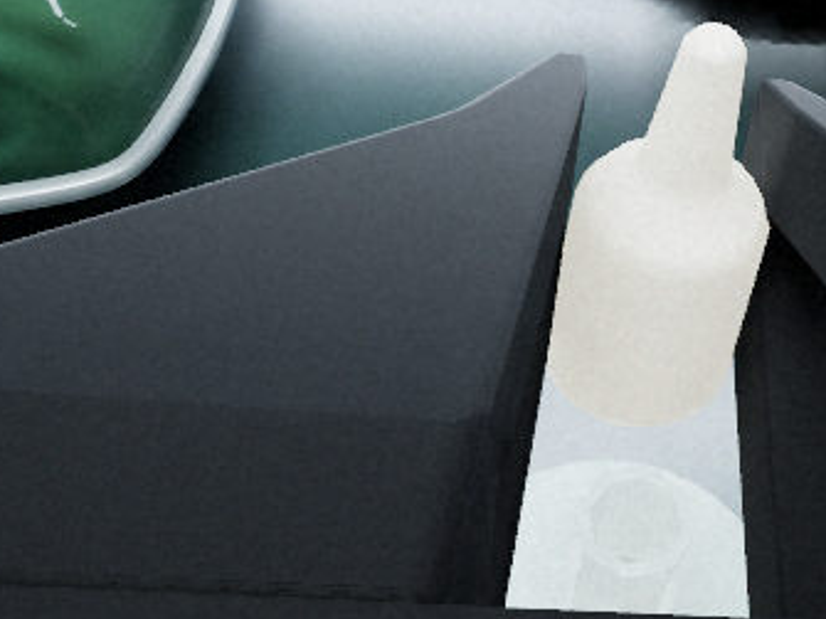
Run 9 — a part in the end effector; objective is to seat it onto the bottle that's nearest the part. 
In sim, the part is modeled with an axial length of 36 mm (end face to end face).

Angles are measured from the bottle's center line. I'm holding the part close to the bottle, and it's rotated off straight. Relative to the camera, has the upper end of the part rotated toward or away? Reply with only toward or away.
away
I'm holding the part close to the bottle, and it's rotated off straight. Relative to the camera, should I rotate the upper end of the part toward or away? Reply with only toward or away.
toward
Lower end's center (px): (637,347)
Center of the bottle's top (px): (634,519)
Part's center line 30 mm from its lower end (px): (690,96)
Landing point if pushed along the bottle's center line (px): (603,513)
